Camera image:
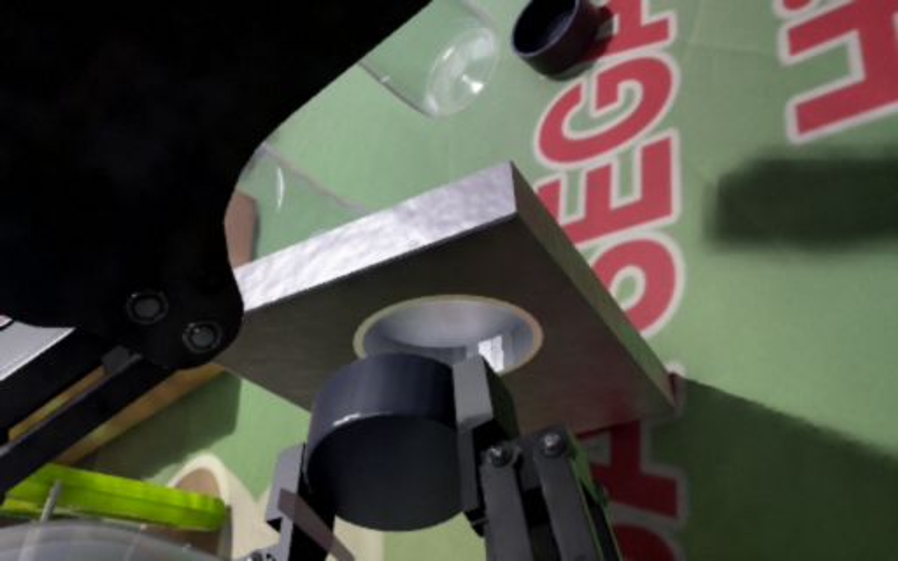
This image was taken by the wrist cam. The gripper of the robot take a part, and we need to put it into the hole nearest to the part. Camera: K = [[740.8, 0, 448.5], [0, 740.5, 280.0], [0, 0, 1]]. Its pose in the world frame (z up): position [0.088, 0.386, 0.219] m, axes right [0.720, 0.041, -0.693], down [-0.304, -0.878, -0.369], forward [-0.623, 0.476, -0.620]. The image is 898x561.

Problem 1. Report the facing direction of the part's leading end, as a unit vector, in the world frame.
[-0.35, 0.89, -0.28]
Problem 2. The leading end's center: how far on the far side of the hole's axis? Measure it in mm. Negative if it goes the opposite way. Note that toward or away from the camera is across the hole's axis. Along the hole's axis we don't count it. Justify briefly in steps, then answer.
Leading end at [398, 417], hole at [448, 344]
Gap along the axis ≈ 24.7 mm
Pushed straight in, it lands at [398, 326]
Its miss has a component of 19.3 px to the near side
Scale that way ≈ 1.84 px/mm
Offset = 19.3 / 1.84 = 10.5 mm
Final answer: -10.5
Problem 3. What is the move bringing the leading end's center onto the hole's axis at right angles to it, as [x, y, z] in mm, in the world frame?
[1.8, 0.2, -16.5]
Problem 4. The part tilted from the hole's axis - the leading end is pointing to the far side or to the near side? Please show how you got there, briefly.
If it were straight, the part would be seen about 68° from end-on
It's seen about 45° from end-on
Its rear end leans 68 - 45 = 23° to the near side, so its leading end points to the far side
Final answer: Far side
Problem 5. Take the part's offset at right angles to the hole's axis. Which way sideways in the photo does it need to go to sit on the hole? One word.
right
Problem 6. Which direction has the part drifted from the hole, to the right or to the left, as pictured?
It has drifted to the left.
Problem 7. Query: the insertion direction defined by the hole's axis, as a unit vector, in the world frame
[-0.11, 0.99, 0.00]
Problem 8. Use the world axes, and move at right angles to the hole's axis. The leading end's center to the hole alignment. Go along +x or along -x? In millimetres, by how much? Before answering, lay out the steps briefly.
Move right ≈ 12.9 mm, along [0.70, 0.08, -0.71]
Move to the far side ≈ 10.5 mm, along [-0.70, -0.08, -0.71]
x: 12.9 × 0.7 + 10.5 × -0.7 = 1.7 mm
Final answer: 1.7 mm +x
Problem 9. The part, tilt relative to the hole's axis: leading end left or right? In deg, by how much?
1 degree right
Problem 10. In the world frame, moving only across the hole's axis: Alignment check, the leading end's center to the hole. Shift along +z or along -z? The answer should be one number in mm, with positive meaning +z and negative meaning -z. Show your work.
Move right ≈ 12.9 mm, along [0.70, 0.08, -0.71]
Move to the far side ≈ 10.5 mm, along [-0.70, -0.08, -0.71]
z: 12.9 × -0.71 + 10.5 × -0.71 = -16.6 mm
Final answer: -16.6
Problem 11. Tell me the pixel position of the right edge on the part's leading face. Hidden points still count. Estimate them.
[483, 416]
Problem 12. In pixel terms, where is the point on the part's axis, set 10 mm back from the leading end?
[396, 449]
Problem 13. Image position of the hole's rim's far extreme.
[446, 381]
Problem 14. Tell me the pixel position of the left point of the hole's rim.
[362, 346]
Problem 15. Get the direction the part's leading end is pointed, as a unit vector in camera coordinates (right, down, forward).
[-0.02, -0.57, 0.82]
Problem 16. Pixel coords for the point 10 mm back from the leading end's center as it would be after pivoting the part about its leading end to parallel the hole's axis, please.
[398, 458]
